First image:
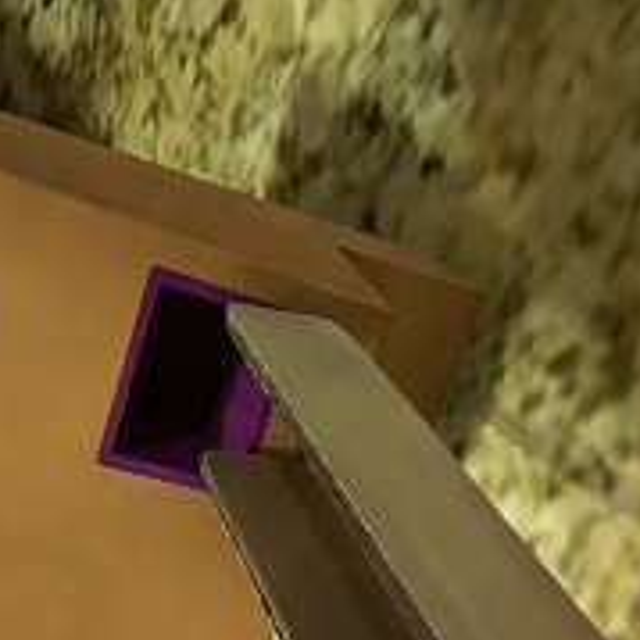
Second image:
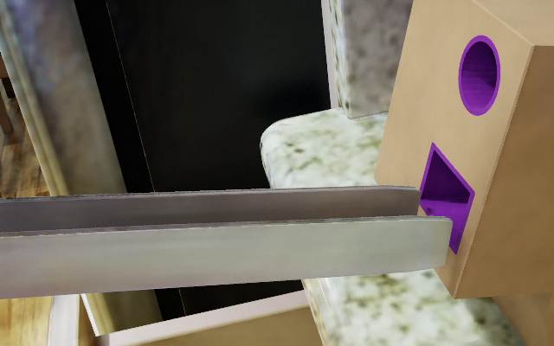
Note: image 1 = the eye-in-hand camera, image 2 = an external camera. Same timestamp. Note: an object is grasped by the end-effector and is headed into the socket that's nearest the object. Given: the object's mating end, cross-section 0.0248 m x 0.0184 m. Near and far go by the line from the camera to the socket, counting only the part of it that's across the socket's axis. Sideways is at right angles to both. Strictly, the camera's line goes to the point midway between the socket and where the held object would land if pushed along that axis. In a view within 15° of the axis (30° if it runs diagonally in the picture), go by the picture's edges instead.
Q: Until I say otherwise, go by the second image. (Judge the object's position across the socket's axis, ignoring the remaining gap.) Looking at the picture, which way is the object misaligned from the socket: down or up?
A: Down
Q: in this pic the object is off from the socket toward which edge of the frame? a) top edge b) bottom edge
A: b
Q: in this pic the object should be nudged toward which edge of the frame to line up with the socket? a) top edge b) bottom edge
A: a
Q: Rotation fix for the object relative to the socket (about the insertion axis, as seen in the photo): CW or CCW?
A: CW
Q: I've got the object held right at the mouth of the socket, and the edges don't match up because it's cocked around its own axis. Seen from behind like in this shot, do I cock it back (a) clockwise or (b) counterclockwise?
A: a
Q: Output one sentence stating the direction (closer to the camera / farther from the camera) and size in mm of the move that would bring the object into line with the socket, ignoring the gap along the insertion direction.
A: Move it 1.7 mm closer to the camera.
